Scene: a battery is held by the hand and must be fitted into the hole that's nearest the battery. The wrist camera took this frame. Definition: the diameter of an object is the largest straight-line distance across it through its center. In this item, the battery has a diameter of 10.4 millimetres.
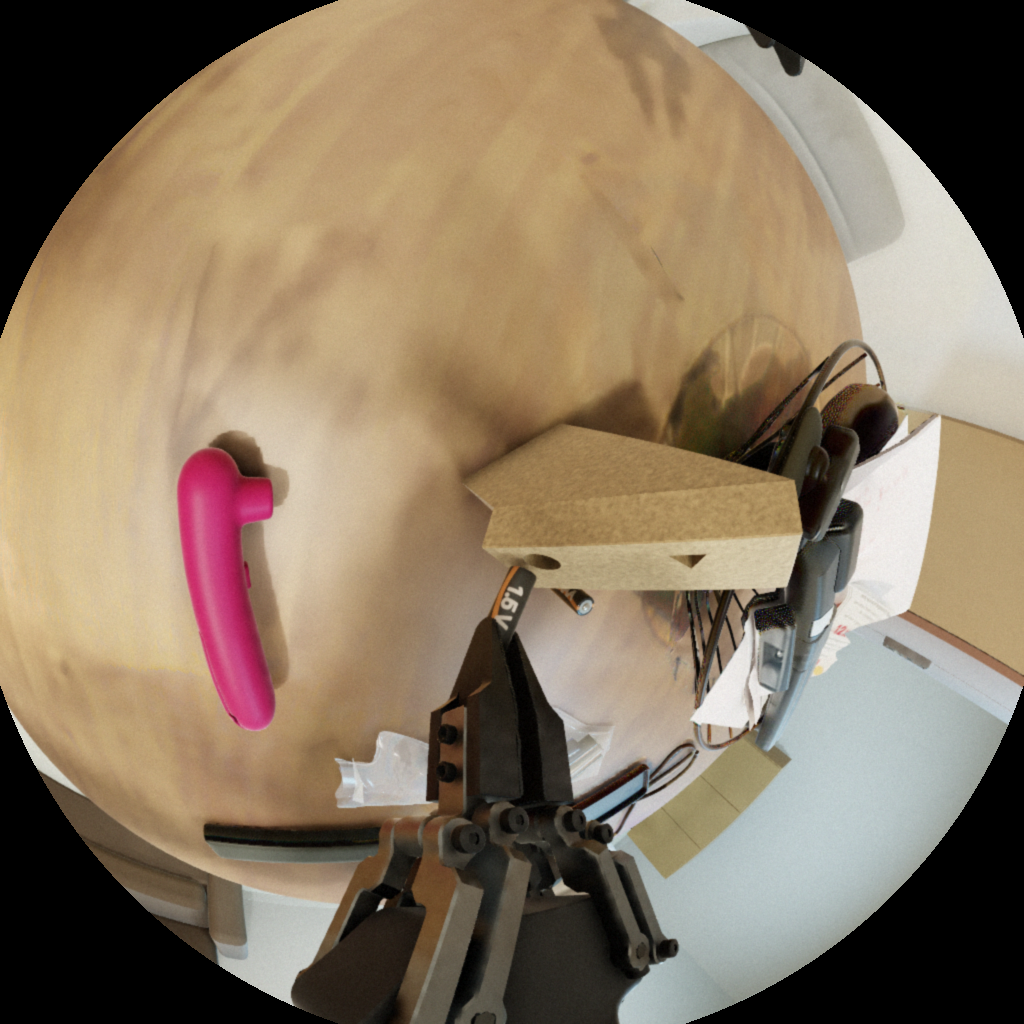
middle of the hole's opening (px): (542, 562)
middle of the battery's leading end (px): (523, 571)
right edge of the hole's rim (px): (560, 566)
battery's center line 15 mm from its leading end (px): (507, 610)
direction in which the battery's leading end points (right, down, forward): [0.39, -0.81, 0.43]
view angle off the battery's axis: 72°
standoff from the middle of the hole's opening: 3 mm
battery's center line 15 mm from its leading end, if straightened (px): (513, 612)
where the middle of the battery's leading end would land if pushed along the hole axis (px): (525, 563)
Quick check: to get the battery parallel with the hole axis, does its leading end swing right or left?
left
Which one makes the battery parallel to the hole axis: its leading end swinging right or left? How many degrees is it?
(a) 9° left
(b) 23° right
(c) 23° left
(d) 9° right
a
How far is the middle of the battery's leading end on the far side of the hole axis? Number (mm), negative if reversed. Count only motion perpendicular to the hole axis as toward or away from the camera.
5
